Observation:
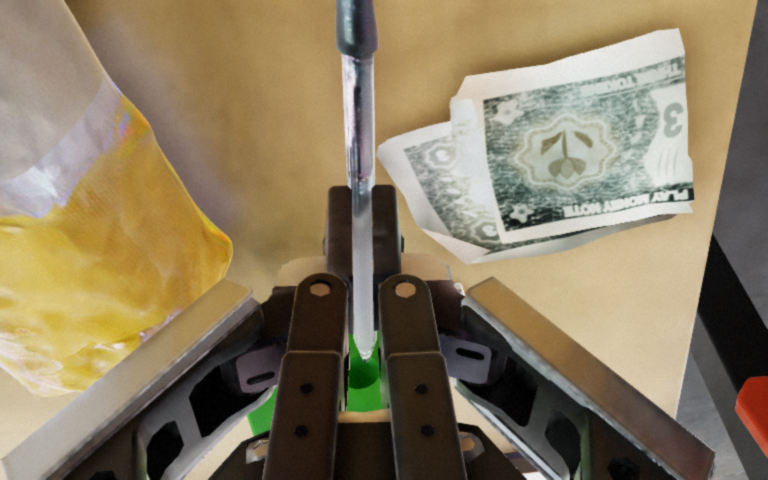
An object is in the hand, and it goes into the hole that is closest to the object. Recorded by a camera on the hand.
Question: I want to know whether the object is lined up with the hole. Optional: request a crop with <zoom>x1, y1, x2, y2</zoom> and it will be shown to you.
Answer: <zoom>300, 300, 410, 410</zoom>
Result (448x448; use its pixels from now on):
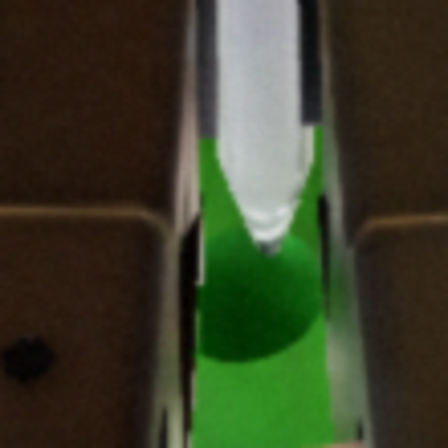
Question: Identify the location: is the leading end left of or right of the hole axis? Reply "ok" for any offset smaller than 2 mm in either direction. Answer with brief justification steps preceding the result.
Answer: Leading end at (269, 246), hole at (245, 293)
Gap along the axis ≈ 2.8 mm
Pushed straight in, it lands at (274, 264)
Its miss has a component of 34.8 px right
Scale that way ≈ 11.7 px/mm
Offset = 34.8 / 11.7 = 3.0 mm
Final answer: right
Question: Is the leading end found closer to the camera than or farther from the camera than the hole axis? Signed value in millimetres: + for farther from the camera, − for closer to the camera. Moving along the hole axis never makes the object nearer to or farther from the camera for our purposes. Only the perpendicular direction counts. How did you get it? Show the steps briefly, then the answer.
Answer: Leading end at (269, 246), hole at (245, 293)
Gap along the axis ≈ 2.8 mm
Pushed straight in, it lands at (274, 264)
Its miss has a component of 20.2 px farther from the camera
Scale that way ≈ 9.68 px/mm
Offset = 20.2 / 9.68 = 2.1 mm
Final answer: 2.1
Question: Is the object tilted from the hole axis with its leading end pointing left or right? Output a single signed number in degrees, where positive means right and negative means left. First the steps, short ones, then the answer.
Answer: Leading end at (269, 246)
20 mm back along its center line: (262, 87)
If it were straight, that would be at (232, 103)
The difference has a component of 33.6 px right
At about 12.45 px/mm, that's 33.6 / 12.45 = 2.7 mm
Its tail end leans asin(2.7 / 20) = 8° that way, so its leading end points left
Final answer: -8
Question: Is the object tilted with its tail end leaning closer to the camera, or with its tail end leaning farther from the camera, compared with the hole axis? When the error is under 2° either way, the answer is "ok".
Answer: farther
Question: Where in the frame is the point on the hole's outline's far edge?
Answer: (229, 229)
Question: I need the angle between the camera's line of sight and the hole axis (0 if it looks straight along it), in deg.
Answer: 35
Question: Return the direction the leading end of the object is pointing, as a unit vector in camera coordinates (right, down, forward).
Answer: [0.01, 0.75, 0.66]
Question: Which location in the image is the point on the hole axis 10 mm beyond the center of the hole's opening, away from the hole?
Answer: (227, 226)
